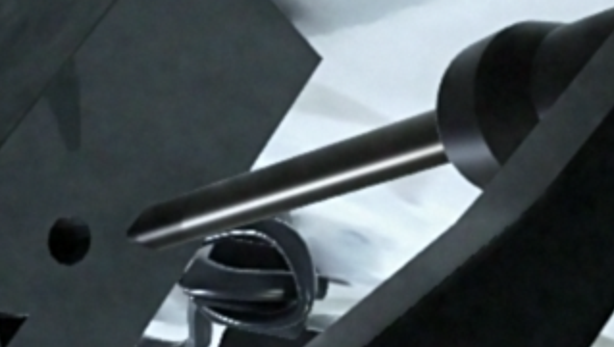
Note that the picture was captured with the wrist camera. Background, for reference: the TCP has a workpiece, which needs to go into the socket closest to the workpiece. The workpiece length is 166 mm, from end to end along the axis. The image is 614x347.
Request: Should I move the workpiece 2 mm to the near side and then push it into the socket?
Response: No. Swing the workpiece's tail end 5° toward the bottom of the picture and 9° to the far side, pivoting on its leading end. Then make that move, and guide it straight in.
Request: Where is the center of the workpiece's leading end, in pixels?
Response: (133, 234)
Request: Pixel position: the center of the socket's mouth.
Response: (69, 240)
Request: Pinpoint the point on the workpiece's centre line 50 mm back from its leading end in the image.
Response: (335, 169)
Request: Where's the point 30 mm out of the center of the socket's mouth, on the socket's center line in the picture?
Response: (207, 225)
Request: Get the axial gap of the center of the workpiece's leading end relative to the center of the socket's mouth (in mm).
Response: 11 mm
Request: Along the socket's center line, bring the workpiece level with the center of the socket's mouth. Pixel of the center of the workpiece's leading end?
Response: (85, 239)
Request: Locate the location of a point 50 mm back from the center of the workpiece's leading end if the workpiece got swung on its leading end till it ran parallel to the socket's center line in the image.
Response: (392, 207)
